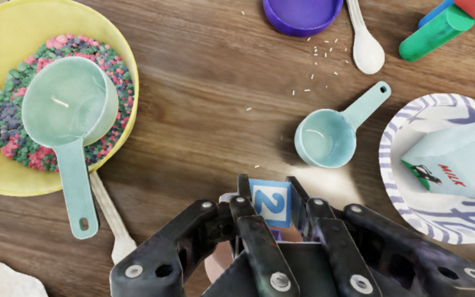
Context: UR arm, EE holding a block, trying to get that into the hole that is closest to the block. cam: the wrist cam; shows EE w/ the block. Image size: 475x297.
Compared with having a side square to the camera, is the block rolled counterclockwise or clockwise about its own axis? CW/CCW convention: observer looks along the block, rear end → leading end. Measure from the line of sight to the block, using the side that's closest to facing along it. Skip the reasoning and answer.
counterclockwise
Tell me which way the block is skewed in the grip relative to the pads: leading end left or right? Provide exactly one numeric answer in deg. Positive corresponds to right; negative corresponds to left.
-3
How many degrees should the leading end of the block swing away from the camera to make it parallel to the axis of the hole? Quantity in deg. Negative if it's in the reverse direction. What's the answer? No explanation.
+27
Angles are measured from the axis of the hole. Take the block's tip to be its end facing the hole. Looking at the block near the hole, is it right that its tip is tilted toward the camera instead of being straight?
Yes
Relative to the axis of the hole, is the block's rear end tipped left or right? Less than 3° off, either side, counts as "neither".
left
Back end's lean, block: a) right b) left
b
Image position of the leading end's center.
(264, 224)
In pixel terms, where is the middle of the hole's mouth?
(261, 241)
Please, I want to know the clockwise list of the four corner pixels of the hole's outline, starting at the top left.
(240, 225), (279, 230), (287, 260), (240, 254)
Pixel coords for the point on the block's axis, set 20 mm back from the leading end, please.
(266, 196)
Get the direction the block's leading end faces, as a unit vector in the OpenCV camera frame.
[-0.09, 0.97, -0.23]
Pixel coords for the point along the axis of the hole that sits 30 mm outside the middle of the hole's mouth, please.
(268, 205)
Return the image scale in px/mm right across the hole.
1.4
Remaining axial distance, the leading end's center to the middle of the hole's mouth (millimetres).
15 mm
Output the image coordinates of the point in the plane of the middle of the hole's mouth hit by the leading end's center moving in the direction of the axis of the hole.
(261, 241)
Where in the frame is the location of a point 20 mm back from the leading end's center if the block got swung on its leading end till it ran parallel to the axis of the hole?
(269, 199)
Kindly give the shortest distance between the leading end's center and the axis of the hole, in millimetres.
0
